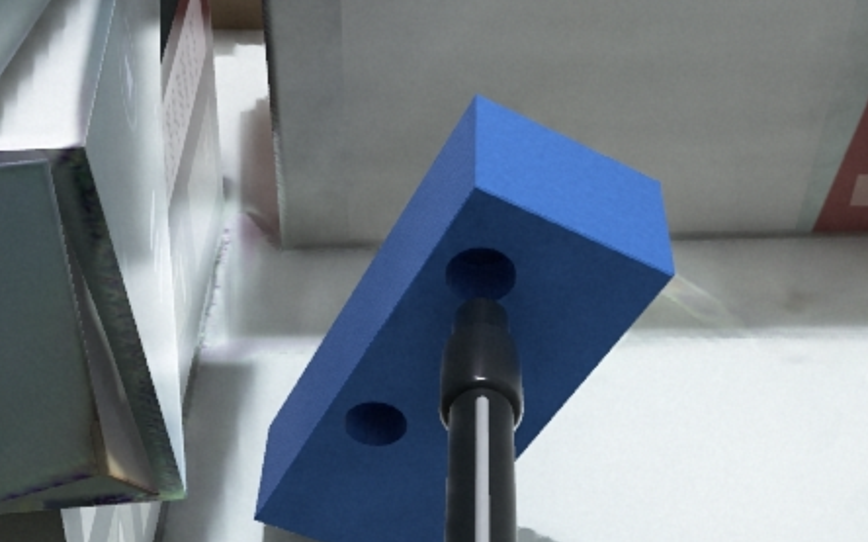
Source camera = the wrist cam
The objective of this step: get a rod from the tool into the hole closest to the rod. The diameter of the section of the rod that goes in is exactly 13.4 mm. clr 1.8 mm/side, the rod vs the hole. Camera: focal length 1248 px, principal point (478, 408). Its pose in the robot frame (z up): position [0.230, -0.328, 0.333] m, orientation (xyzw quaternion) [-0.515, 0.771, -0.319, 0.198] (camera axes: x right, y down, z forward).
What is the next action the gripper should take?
Swing the rod's tail end 12 degrees away from the camera, pivoting on its leading end. Move the rod 6 mm towards the camera. Then slide it straight in.

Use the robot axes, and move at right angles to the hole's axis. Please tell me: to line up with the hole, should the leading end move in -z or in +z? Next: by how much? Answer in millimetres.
6 mm +z

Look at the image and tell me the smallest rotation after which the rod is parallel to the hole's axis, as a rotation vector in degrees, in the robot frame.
[-5, -11, 0]

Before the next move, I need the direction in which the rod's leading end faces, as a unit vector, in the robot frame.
[0.90, -0.39, -0.20]

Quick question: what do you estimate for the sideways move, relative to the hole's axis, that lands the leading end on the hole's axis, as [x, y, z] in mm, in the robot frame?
[0.1, 0.3, 6.4]

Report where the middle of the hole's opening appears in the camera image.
(480, 276)

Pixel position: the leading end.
(481, 319)

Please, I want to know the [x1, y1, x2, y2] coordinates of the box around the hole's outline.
[445, 248, 516, 302]

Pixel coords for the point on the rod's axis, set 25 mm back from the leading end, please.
(481, 376)

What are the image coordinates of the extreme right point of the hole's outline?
(516, 276)

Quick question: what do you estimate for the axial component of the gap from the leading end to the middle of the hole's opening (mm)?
9

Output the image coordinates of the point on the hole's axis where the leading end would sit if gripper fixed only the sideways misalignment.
(480, 299)

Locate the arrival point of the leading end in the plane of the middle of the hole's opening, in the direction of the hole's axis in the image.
(481, 296)
